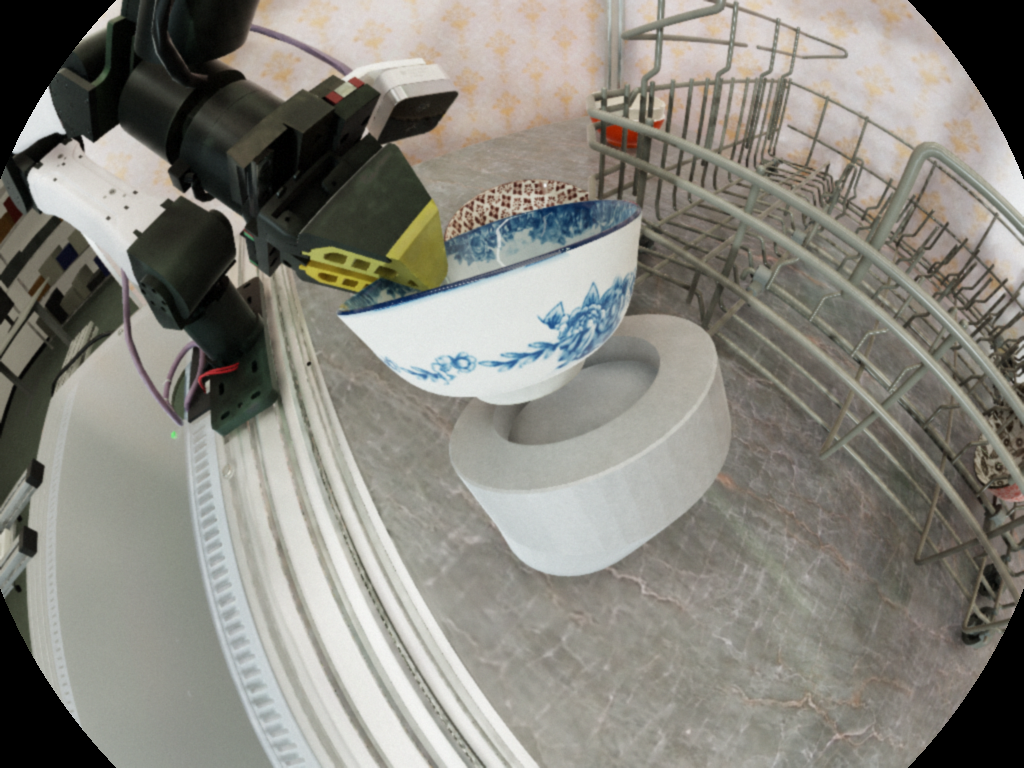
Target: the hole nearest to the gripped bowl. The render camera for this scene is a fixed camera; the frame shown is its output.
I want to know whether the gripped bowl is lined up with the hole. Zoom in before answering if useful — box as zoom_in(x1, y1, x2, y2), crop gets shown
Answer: zoom_in(390, 150, 800, 560)
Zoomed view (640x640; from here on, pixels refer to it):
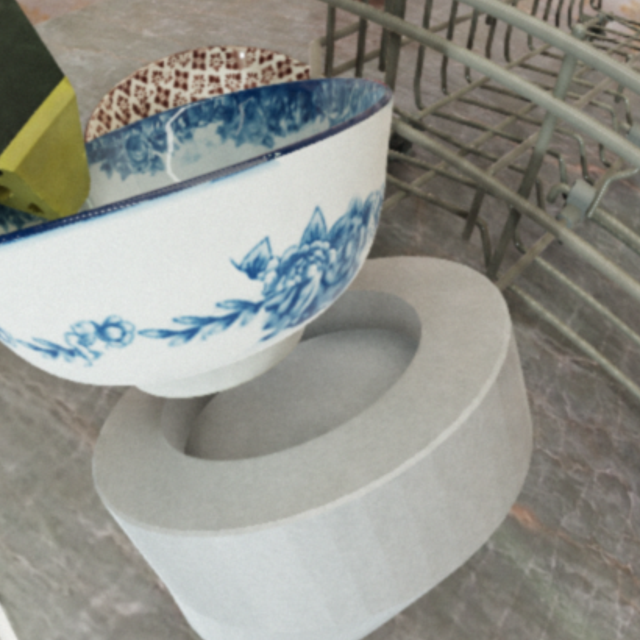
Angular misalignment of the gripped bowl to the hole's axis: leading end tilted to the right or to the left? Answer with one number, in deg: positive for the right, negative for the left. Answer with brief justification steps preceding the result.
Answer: Leading end at [215, 343]
50 mm back along its center line: [152, 166]
If it were straight, that would be at [125, 175]
The difference has a component of 28.3 px to the right
At about 4.18 px/mm, that's 28.3 / 4.18 = 6.8 mm
Its back end leans asin(6.8 / 50) = 8° that way, so its leading end points to the left
Final answer: -8
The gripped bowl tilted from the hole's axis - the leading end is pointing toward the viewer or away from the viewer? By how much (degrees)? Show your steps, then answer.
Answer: If it were straight, the gripped bowl would be seen about 68° from end-on
It's seen about 62° from end-on
Its back end leans 68 - 62 = 6° toward the viewer, so its leading end points away from the viewer
Final answer: 6° away
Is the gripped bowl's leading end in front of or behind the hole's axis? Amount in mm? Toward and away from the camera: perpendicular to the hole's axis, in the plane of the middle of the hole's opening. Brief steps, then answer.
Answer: Leading end at [215, 343], hole at [285, 363]
Gap along the axis ≈ 6.4 mm
Pushed straight in, it lands at [226, 362]
Its miss has a component of 27.2 px away from the viewer
Scale that way ≈ 1.67 px/mm
Offset = 27.2 / 1.67 = 16.3 mm
Final answer: 16.3 mm behind
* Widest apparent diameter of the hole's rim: 281 px
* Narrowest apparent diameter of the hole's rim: 133 px
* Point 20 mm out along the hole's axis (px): [252, 293]
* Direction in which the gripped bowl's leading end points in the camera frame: [0.31, 0.82, 0.48]
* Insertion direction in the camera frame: [0.45, 0.80, 0.39]
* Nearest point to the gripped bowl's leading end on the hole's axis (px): [275, 341]
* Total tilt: 9°
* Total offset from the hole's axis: 21.3 mm
